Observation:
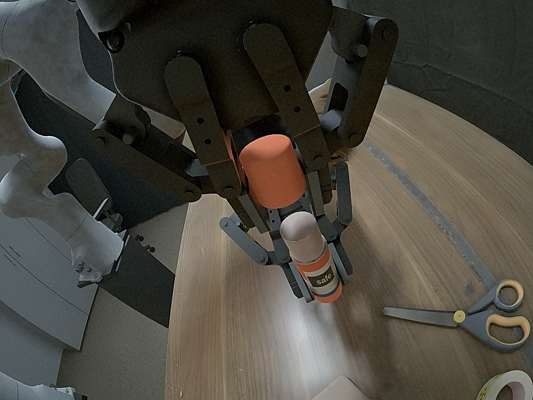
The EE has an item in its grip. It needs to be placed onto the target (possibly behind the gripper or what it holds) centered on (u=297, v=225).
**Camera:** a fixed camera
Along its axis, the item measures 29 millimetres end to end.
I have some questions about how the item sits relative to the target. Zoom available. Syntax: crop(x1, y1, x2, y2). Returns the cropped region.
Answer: crop(200, 120, 350, 270)
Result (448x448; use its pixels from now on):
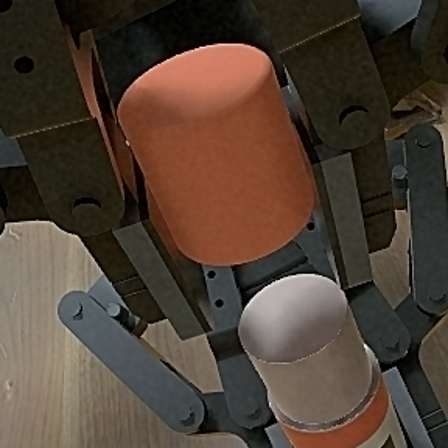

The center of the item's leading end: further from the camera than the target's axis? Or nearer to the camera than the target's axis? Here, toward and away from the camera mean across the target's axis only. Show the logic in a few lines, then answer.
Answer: Bottom at x=242, y=213, target at x=291, y=316
Gap along the axis ≈ 27.8 mm
Pushed straight on, it lands at x=288, y=309
Its miss has a component of 7.5 px further from the camera
Scale that way ≈ 3.42 px/mm
Offset = 7.5 / 3.42 = 2.2 mm
So: Further

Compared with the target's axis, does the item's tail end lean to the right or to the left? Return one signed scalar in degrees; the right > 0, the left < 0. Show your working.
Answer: Bottom at x=242, y=213
20 mm back along its center line: x=208, y=125
If it were straight, that would be at x=200, y=127
The difference has a component of 8.0 px to the right
At about 5.95 px/mm, that's 8.0 / 5.95 = 1.3 mm
Its tail end leans asin(1.3 / 20) = 4° that way, so its bottom points to the left
So: +4
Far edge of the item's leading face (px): x=224, y=176
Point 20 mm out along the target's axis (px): x=259, y=249
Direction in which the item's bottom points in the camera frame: [0.32, 0.72, 0.62]
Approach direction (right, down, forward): [0.39, 0.70, 0.60]
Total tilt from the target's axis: 4°
